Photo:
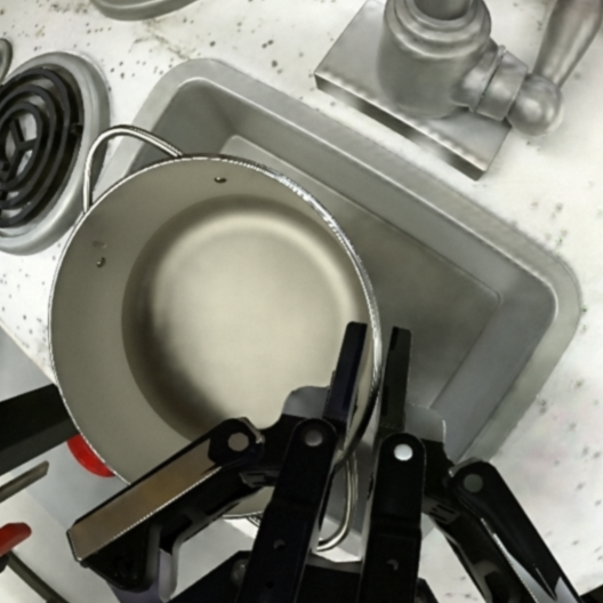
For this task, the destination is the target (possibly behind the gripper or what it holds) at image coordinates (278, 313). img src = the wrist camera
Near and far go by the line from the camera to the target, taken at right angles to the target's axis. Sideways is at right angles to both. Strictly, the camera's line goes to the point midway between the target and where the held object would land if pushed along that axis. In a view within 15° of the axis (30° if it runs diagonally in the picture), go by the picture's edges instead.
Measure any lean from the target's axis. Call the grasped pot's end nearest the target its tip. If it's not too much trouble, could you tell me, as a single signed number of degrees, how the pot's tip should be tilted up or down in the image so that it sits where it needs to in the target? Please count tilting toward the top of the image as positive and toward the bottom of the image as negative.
+2°

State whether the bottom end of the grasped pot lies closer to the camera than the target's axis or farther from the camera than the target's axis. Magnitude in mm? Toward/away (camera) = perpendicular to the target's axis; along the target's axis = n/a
farther, 16 mm

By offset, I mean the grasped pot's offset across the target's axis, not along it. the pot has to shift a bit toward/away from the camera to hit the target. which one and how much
toward, 16 mm

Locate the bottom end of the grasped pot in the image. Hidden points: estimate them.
[244, 326]

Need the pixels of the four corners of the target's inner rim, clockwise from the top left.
[187, 71], [567, 297], [385, 548], [58, 319]

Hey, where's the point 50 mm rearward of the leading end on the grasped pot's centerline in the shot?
[198, 342]

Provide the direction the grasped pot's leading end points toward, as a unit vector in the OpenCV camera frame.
[0.12, -0.01, 0.99]

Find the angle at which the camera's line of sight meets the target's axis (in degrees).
16°

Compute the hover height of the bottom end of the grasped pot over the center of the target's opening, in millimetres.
5 mm

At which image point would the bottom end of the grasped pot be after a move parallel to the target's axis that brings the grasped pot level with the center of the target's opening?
[248, 325]

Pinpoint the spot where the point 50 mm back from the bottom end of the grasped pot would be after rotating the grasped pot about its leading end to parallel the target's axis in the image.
[200, 345]
